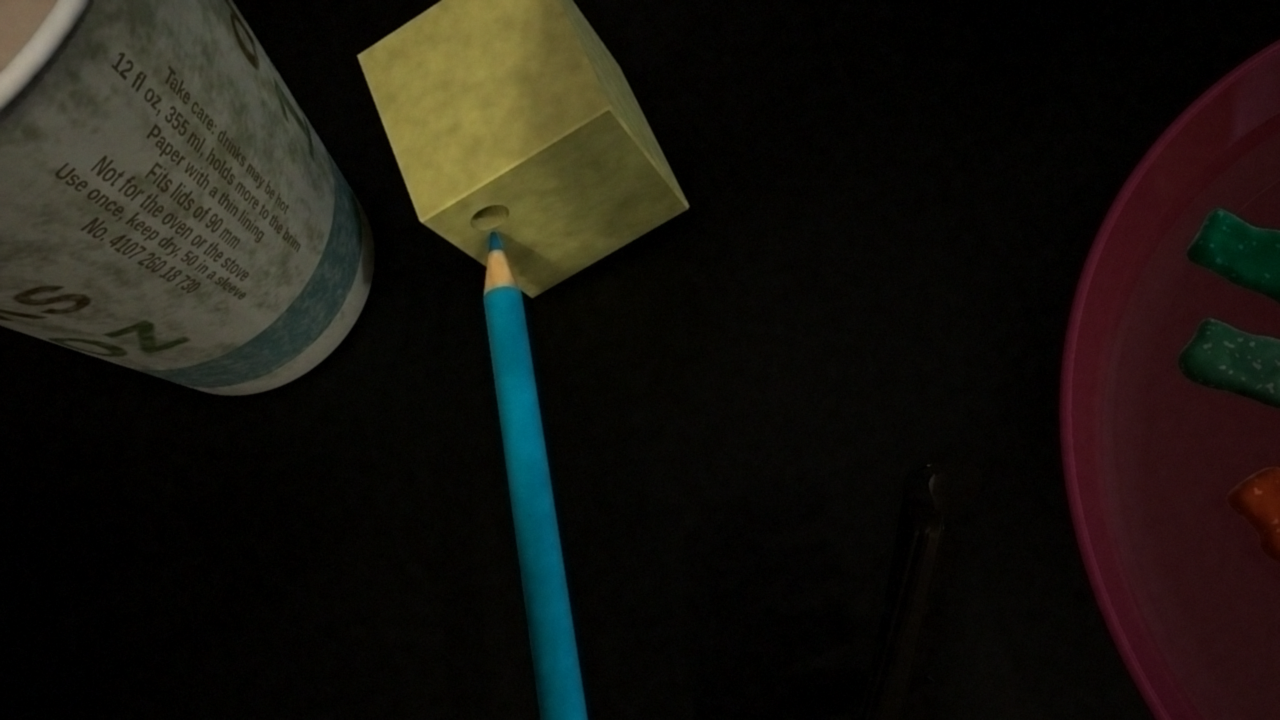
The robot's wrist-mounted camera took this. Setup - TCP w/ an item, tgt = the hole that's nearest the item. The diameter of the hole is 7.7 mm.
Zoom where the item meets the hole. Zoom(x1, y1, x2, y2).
zoom(390, 160, 580, 350)
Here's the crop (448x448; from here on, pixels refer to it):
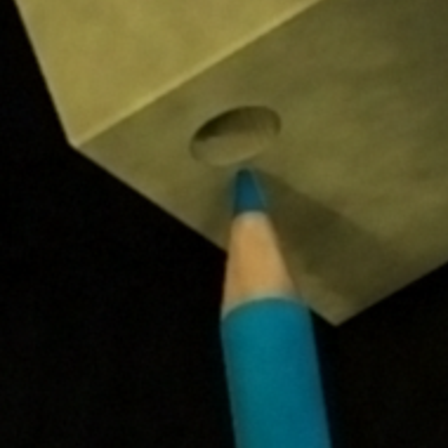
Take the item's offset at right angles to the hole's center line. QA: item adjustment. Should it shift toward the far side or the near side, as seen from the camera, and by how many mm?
Near side, 4.1 mm
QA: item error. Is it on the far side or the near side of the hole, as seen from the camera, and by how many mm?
Far side, 4.1 mm
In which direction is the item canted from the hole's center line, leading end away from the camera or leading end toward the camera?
Away
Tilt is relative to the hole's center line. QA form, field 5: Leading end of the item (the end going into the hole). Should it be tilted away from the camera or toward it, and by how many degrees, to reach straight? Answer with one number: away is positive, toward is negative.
-5°
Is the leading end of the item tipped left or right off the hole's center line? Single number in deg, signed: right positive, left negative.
+11
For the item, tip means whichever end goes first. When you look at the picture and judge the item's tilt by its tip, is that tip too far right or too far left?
The tip is too far right.
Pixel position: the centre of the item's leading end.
(243, 170)
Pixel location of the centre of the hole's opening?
(235, 135)
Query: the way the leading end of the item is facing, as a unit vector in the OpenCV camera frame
[-0.18, -0.88, 0.45]
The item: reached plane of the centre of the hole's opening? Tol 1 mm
Yes
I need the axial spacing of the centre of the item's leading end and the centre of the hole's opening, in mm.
0.7 mm
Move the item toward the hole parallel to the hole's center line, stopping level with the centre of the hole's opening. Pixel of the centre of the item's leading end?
(240, 162)
